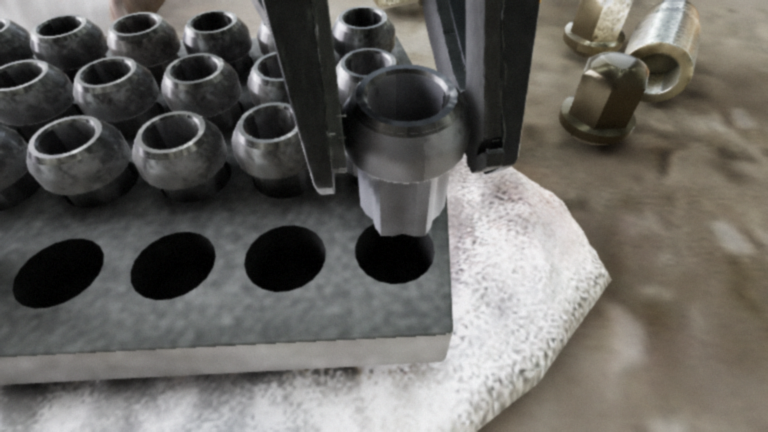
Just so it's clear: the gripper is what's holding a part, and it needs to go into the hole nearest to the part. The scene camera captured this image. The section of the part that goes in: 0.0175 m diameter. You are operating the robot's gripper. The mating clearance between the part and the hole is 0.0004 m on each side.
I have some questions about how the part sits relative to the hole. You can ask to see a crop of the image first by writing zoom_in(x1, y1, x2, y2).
zoom_in(220, 40, 540, 360)
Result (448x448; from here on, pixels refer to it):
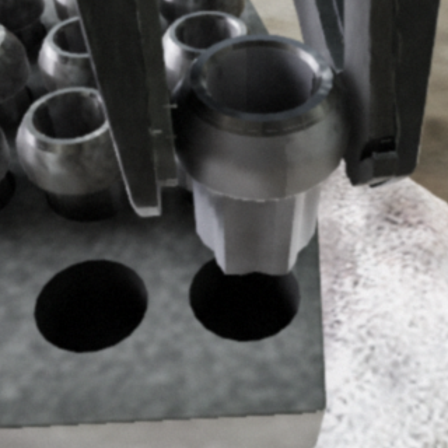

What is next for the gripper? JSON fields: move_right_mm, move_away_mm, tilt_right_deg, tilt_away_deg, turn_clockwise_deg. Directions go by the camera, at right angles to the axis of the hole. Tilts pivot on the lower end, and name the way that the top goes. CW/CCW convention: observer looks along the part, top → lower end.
{"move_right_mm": -1.5, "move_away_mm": -0.9, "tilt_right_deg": 0, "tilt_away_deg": 2, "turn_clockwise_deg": 0}

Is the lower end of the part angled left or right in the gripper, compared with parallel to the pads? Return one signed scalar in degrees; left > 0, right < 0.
0
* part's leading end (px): (255, 234)
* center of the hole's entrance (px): (244, 293)
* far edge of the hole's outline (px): (245, 250)
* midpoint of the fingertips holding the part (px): (268, 182)
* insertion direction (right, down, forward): [0.01, 0.64, 0.77]
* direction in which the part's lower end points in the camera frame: [0.01, 0.62, 0.79]
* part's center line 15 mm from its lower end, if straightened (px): (257, 159)
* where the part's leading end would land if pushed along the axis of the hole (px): (253, 289)
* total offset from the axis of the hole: 1.7 mm
